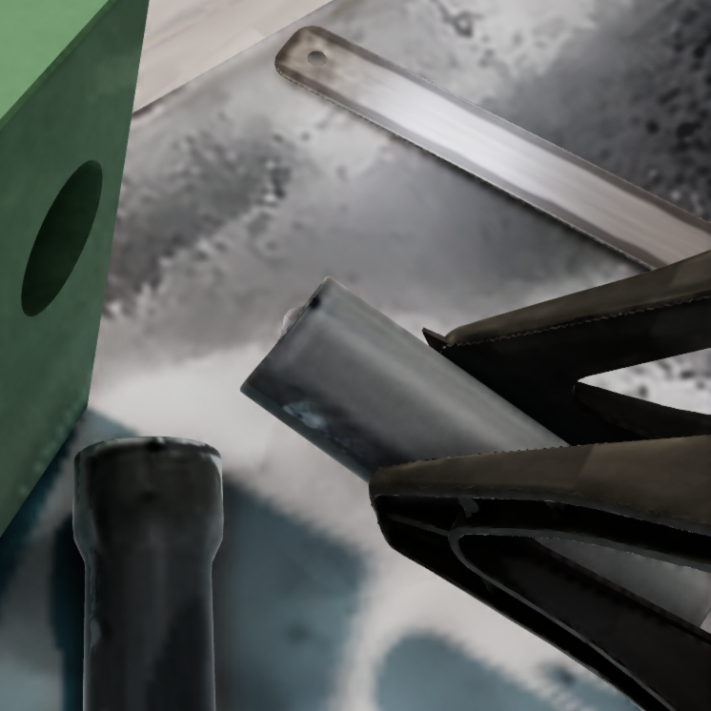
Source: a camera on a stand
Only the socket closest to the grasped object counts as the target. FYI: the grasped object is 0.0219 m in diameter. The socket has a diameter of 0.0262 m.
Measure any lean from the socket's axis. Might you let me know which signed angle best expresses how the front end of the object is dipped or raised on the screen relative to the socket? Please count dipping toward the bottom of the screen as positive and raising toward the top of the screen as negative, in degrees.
-12°

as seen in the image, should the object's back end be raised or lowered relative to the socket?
it should be raised.

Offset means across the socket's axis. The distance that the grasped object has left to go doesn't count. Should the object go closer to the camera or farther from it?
Closer

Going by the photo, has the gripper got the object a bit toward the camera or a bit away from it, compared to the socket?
A bit away from the camera, 3.1 mm.

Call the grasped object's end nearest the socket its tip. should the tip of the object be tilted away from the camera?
yes

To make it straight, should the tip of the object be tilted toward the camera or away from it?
The tip should be tilted 7° away from the camera.
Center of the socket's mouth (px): [63, 238]
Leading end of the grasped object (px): [280, 331]
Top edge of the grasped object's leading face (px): [323, 271]
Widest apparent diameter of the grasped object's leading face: 146 px
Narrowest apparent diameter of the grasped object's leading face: 2 px
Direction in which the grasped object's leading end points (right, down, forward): [-0.81, -0.58, 0.11]
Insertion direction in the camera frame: [-0.89, -0.40, 0.24]

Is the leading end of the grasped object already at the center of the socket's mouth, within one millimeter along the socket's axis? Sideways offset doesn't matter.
No
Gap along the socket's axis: 36.1 mm
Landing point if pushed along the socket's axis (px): [69, 237]
